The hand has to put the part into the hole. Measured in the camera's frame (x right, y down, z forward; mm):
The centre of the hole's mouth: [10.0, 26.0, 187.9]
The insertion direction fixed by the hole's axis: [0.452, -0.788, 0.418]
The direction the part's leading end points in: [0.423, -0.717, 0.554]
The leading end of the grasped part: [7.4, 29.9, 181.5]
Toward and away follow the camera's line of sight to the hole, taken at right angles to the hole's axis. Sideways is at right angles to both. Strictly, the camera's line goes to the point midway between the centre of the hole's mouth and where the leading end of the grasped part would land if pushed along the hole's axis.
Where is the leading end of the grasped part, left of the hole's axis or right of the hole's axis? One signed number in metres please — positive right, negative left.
0.0002

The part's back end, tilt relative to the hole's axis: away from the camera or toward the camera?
toward

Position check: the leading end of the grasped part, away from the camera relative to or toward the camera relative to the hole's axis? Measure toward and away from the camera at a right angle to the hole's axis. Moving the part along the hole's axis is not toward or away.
toward

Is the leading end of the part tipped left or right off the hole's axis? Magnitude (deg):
left, 0.5°
